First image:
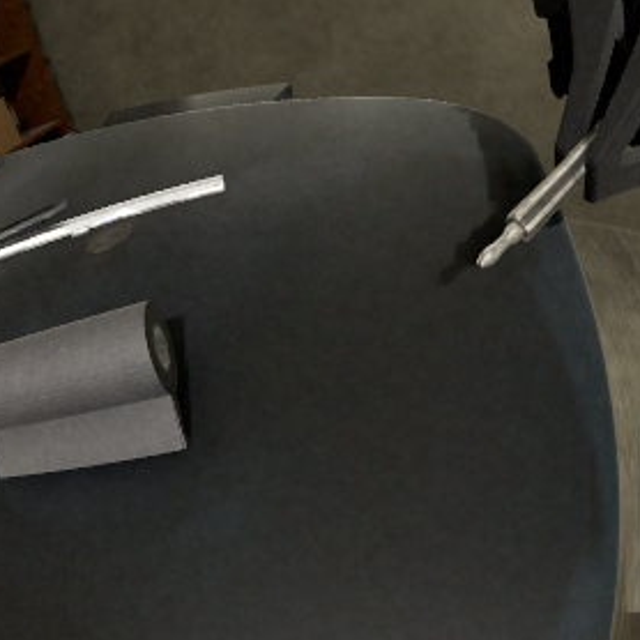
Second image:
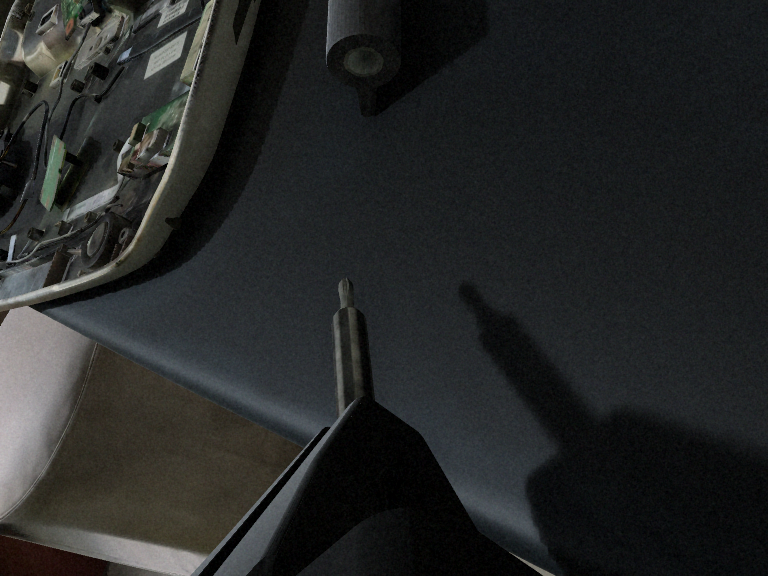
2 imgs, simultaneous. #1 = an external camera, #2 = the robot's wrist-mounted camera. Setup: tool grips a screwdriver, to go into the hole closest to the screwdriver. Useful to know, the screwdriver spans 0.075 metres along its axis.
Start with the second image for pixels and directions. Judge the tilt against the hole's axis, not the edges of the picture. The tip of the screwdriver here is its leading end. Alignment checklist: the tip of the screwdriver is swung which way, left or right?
left

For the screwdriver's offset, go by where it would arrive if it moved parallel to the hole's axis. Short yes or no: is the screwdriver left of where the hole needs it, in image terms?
Yes

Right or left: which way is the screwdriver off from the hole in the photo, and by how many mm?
Left, 3.1 mm

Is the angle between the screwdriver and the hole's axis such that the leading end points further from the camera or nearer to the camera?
further
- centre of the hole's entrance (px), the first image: (162, 347)
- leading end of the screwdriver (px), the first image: (478, 266)
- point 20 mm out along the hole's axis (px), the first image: (261, 322)
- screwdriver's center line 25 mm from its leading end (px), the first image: (539, 206)
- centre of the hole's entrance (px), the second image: (363, 62)
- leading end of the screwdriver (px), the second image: (345, 280)
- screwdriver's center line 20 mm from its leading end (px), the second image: (350, 336)
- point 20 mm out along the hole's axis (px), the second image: (362, 122)
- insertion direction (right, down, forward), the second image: [0.00, -0.85, 0.52]
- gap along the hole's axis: 65.1 mm
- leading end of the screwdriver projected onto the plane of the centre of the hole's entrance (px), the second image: (351, 61)
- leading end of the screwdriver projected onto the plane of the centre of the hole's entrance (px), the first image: (157, 347)

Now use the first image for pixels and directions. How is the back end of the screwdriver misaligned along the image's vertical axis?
Tilted up

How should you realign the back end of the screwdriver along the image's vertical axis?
Tilt it down
